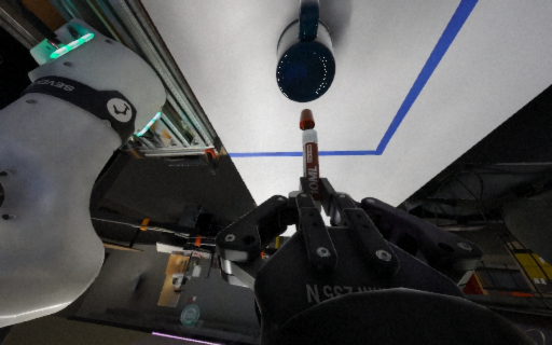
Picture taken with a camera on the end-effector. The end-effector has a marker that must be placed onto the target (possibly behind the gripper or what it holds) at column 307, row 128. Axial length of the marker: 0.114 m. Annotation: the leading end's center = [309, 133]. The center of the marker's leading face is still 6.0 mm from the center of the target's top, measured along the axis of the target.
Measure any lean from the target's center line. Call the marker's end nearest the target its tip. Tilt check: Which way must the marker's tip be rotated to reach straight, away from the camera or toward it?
The tip must be rotated 14° away from the camera.
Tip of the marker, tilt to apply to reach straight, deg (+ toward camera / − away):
-14°
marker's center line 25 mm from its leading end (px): [310, 152]
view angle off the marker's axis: 57°
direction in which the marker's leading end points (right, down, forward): [0.03, -0.94, 0.33]
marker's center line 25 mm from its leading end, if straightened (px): [310, 149]
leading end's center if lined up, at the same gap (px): [307, 131]
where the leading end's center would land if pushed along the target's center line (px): [309, 129]
